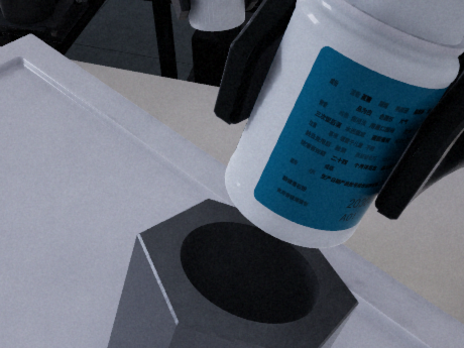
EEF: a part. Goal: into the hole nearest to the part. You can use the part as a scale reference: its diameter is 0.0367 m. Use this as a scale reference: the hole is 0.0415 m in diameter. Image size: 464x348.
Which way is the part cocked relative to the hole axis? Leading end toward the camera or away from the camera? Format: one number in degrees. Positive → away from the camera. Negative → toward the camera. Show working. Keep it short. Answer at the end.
If it were straight, the part would be seen about 61° from end-on
It's seen about 59° from end-on
Its back end leans 61 - 59 = 2° toward the camera, so its leading end points away from the camera
Answer: 2
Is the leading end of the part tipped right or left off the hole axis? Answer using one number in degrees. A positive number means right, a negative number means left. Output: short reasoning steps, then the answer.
Leading end at [288, 203]
50 mm back along its center line: [386, 18]
If it were straight, that would be at [375, 11]
The difference has a component of 12.6 px right
At about 4.85 px/mm, that's 12.6 / 4.85 = 2.6 mm
Its back end leans asin(2.6 / 50) = 3° that way, so its leading end points left
Answer: -3
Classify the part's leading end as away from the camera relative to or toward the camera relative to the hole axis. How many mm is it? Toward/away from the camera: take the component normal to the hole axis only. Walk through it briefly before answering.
Leading end at [288, 203], hole at [251, 268]
Gap along the axis ≈ 22.9 mm
Pushed straight in, it lands at [259, 266]
Its miss has a component of 4.3 px away from the camera
Scale that way ≈ 2.12 px/mm
Offset = 4.3 / 2.12 = 2.0 mm
Answer: 2.0 mm away
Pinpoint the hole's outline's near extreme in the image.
[230, 313]
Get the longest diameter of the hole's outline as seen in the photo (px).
147
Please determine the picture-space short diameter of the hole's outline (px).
89
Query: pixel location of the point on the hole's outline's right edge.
[318, 298]
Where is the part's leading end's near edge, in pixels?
[271, 239]
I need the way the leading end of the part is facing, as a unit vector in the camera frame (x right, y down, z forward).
[-0.34, 0.72, 0.61]
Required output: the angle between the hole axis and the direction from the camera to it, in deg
53
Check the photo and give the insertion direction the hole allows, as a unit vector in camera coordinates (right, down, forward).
[-0.30, 0.75, 0.58]
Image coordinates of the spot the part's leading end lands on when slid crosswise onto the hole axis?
[279, 203]
